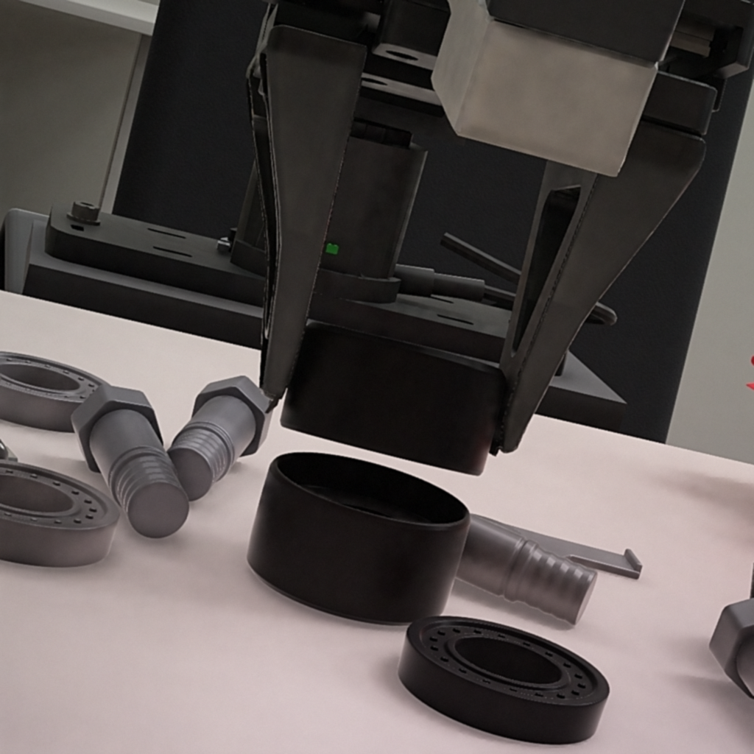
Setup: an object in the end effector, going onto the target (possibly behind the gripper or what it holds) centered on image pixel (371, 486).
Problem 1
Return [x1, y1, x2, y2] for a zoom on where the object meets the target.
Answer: [100, 260, 490, 650]
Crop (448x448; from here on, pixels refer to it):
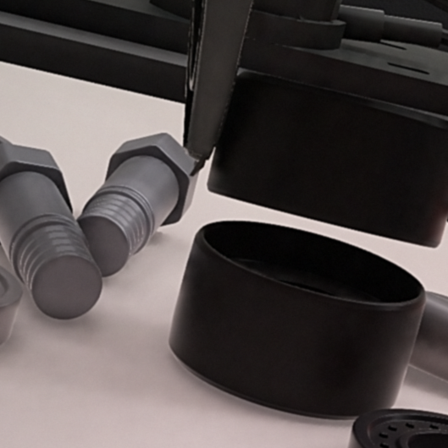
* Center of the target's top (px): [312, 260]
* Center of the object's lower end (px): [322, 219]
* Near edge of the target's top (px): [303, 290]
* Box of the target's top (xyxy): [198, 219, 426, 304]
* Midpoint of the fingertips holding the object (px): [329, 185]
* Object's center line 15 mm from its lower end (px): [341, 141]
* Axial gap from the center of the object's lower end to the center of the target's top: 8 mm
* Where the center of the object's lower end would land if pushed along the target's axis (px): [310, 260]
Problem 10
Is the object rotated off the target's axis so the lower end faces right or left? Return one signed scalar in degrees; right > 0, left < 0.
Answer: 1
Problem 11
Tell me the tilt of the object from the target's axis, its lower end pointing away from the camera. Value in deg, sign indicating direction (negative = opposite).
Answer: -12
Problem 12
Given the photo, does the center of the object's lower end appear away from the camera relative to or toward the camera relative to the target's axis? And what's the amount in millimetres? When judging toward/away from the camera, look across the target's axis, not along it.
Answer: 0 mm
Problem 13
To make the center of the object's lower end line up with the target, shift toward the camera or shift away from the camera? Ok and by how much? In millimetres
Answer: 0 mm
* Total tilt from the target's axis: 12 deg
